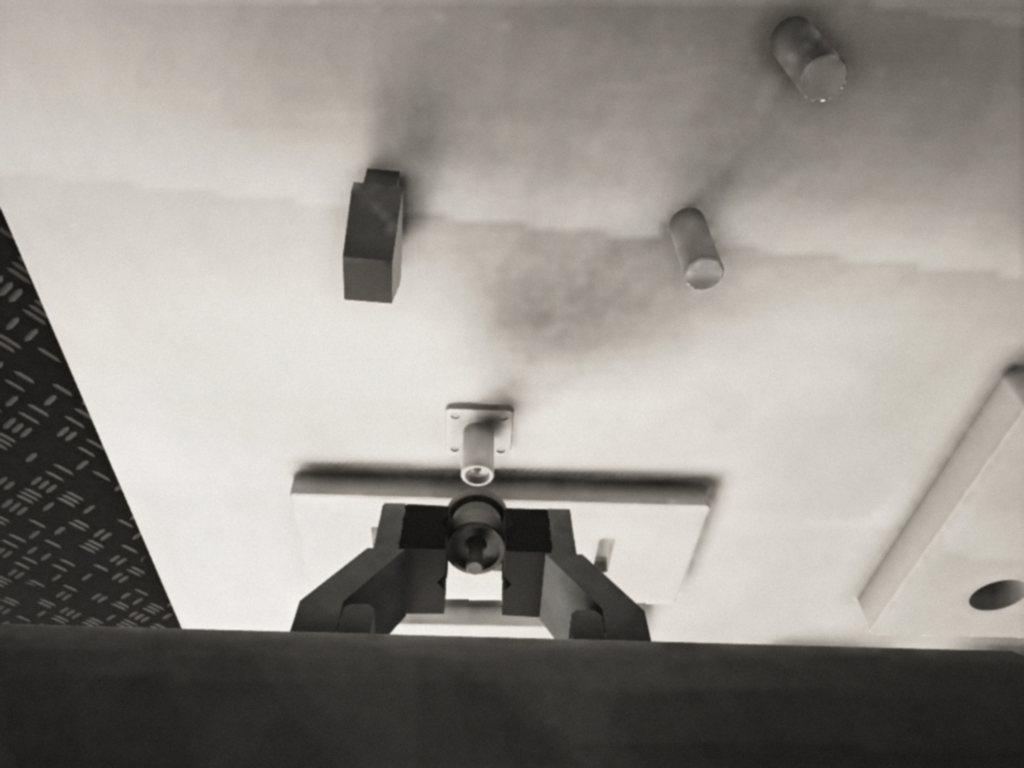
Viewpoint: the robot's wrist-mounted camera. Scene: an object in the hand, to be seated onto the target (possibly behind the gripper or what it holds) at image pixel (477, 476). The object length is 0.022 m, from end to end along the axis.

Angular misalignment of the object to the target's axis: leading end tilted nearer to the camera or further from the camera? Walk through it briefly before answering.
If it were straight, the object would be seen about 52° from end-on
It's seen about 30° from end-on
Its tail end leans 52 - 30 = 22° nearer to the camera, so its leading end points further from the camera
Final answer: Further

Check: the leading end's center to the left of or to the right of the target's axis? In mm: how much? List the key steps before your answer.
Leading end at [477, 514], target at [477, 476]
Gap along the axis ≈ 13.2 mm
Pushed straight on, it lands at [478, 472]
Its miss has a component of 0.7 px to the right
Scale that way ≈ 4.02 px/mm
Offset = 0.7 / 4.02 = 0.2 mm
Final answer: Right, 0.2 mm

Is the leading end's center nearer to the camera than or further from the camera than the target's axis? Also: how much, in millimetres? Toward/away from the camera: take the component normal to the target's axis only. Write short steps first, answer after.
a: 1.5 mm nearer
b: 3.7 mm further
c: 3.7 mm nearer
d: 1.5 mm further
Leading end at [477, 514], target at [477, 476]
Gap along the axis ≈ 13.2 mm
Pushed straight on, it lands at [478, 472]
Its miss has a component of 4.0 px nearer to the camera
Scale that way ≈ 2.65 px/mm
Offset = 4.0 / 2.65 = 1.5 mm
Final answer: a
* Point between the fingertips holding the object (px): [476, 526]
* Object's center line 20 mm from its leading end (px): [475, 562]
